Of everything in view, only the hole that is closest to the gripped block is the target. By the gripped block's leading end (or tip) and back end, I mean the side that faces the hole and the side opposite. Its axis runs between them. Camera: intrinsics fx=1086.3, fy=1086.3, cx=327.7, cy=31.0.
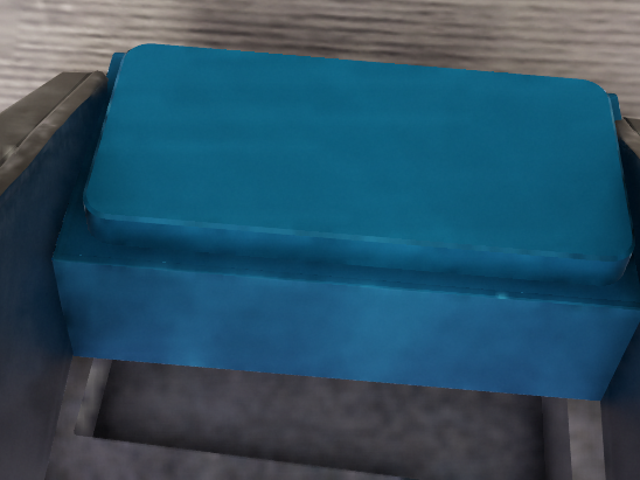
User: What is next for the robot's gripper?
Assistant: It's lined up and straight, so push it straight in.
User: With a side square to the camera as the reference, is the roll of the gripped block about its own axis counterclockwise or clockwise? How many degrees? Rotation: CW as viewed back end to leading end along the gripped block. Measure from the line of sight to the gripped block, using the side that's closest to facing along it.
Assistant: 2.8° counterclockwise
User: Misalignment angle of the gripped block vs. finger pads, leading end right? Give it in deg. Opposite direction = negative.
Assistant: -0.5
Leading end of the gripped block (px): (348, 266)
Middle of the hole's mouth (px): (334, 349)
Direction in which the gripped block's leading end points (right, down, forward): [-0.05, 0.73, 0.68]
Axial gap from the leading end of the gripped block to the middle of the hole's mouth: 21 mm
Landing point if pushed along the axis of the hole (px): (333, 350)
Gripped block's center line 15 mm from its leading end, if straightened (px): (360, 195)
